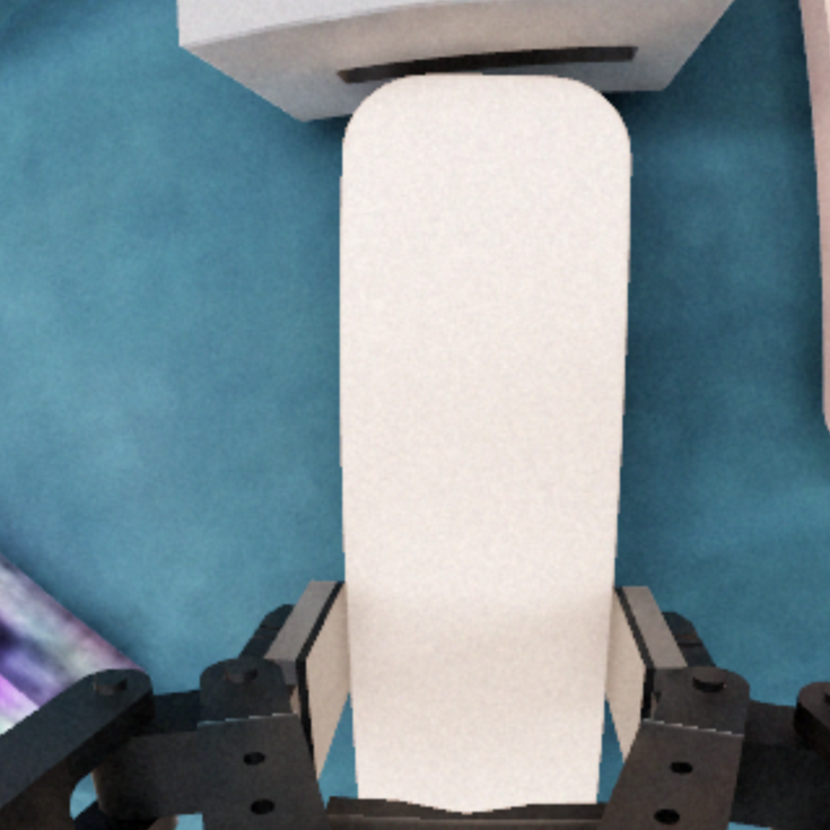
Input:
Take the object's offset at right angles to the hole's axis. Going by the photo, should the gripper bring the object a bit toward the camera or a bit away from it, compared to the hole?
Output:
A bit away from the camera, 3 mm.
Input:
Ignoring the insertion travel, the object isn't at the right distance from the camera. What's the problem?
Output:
It's too close to the camera.
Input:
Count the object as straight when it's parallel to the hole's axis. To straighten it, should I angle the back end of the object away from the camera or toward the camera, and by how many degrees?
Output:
Away from the camera, 2 degrees
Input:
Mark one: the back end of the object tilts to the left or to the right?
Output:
left
